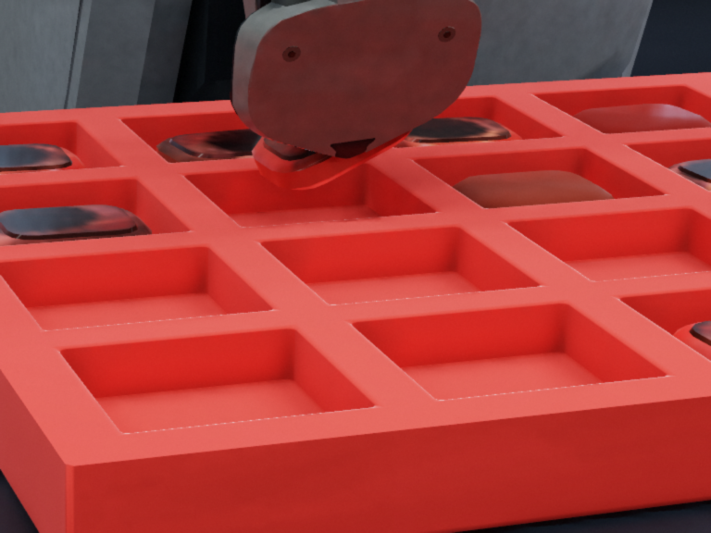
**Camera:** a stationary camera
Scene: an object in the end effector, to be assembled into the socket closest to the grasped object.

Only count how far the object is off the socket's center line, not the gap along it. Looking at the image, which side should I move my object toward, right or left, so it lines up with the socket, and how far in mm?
Left, 8 mm
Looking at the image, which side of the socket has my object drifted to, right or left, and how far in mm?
Right, 8 mm
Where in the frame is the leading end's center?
[340, 152]
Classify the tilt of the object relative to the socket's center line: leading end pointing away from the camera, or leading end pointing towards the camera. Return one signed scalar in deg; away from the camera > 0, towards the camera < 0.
11
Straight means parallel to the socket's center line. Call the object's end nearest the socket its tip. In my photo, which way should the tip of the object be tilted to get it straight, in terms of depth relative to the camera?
Toward the camera
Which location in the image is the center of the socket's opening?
[307, 192]
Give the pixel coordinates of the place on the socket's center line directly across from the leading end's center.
[308, 154]
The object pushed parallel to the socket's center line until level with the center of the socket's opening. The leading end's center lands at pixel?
[339, 189]
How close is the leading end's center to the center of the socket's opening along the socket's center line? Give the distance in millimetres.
10 mm
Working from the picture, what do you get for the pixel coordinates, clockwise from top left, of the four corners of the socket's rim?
[177, 173], [366, 161], [443, 211], [242, 226]
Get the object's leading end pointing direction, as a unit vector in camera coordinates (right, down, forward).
[0.35, 0.84, 0.43]
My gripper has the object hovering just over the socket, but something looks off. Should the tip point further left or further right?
Further left.
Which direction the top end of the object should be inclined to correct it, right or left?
It should be inclined to the right.
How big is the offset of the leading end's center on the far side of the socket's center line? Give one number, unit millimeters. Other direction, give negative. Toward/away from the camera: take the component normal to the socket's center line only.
4
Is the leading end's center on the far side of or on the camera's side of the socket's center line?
far side
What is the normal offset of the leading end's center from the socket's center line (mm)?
9
